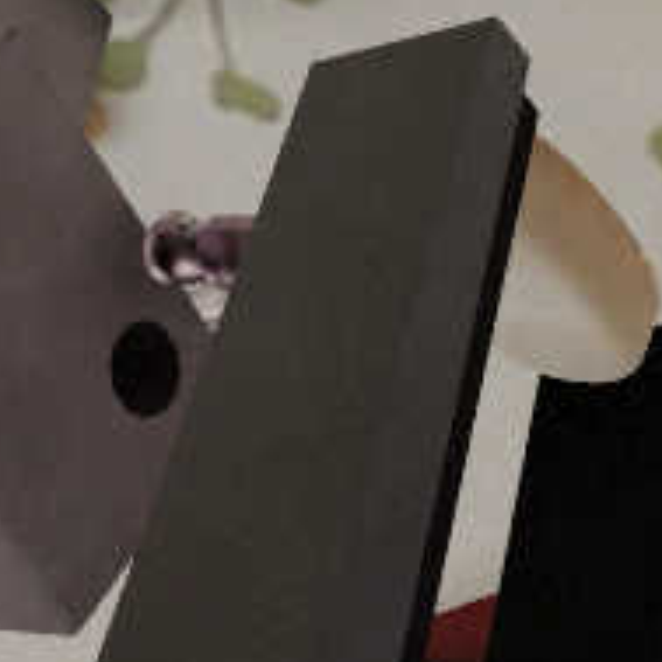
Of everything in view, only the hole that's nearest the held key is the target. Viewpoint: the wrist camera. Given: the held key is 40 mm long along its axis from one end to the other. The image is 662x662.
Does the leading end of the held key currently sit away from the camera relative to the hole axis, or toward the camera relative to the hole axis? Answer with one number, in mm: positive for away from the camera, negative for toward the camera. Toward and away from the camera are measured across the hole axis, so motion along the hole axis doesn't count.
2.1

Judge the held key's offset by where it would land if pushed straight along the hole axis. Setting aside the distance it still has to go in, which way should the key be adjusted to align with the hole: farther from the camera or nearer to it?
Nearer

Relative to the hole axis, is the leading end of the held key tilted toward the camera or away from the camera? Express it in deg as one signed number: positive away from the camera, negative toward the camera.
-1

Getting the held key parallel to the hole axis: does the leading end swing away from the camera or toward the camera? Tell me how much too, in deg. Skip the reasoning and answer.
Away, 1°

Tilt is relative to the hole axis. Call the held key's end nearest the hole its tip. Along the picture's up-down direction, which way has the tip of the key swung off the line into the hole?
Upward

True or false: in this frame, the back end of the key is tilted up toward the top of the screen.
False

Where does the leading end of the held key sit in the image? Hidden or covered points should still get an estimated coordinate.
(166, 250)

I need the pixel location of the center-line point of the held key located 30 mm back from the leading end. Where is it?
(492, 250)

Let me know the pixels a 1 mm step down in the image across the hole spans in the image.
13.5

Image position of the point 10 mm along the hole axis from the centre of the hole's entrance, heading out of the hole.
(243, 365)

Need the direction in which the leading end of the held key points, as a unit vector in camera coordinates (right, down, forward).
[-0.71, 0.06, 0.70]

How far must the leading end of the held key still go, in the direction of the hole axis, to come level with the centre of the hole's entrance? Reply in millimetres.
0.9 mm

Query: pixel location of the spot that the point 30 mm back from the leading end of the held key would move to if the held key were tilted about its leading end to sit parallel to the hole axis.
(488, 219)

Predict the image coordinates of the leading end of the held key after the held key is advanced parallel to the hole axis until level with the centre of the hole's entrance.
(158, 250)
